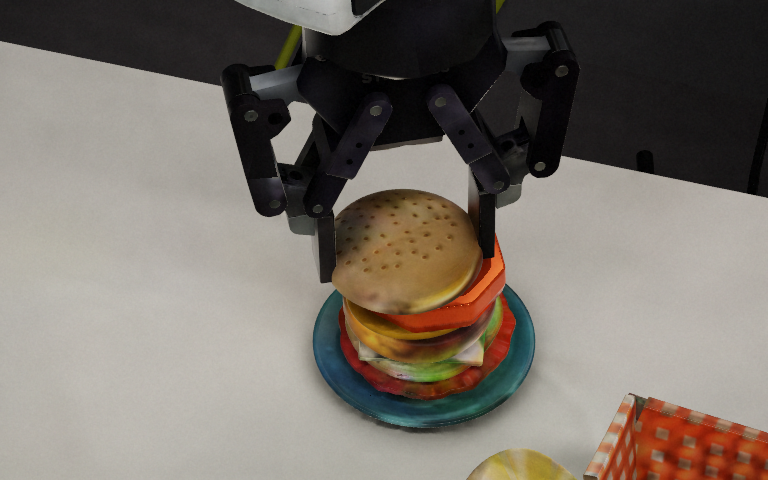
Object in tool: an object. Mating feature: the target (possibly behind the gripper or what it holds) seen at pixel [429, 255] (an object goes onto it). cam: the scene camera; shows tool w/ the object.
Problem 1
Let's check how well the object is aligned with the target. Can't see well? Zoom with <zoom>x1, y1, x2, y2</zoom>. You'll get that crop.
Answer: <zoom>250, 60, 620, 430</zoom>
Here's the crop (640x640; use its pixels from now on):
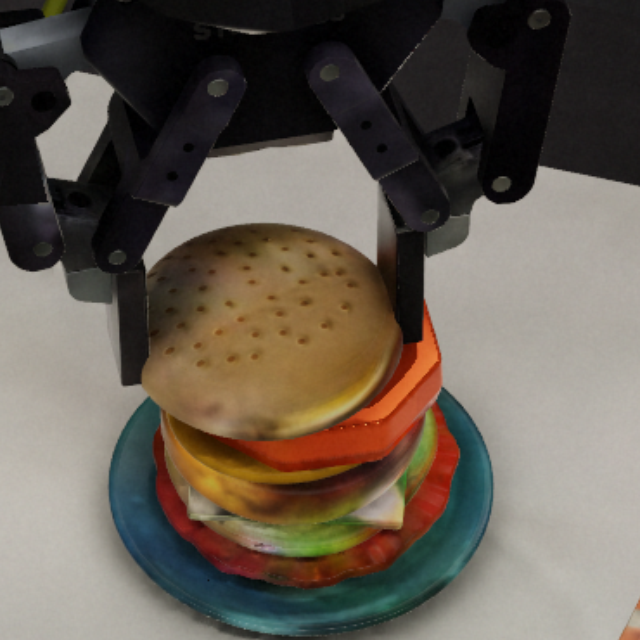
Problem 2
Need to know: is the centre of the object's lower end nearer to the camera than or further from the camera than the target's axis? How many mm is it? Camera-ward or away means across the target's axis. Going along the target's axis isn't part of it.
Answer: nearer, 6.4 mm
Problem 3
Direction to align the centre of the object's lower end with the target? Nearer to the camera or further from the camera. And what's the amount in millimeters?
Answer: further, 6.4 mm
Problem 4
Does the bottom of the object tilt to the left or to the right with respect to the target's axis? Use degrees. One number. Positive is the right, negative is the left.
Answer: 1
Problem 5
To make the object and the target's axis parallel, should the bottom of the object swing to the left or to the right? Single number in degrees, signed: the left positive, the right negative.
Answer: 1
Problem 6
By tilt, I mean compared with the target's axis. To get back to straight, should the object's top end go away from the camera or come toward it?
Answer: Toward
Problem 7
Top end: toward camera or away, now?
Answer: away
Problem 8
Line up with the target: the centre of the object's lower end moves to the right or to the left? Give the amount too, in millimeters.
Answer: right, 11.5 mm
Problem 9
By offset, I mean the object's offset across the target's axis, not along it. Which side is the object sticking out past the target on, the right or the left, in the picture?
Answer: left
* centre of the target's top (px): (310, 337)
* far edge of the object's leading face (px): (266, 255)
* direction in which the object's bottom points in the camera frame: [0.02, 0.74, 0.67]
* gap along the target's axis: 3.0 mm
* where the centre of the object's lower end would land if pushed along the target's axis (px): (263, 355)
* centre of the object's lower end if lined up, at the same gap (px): (310, 329)
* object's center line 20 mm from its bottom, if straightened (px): (264, 290)
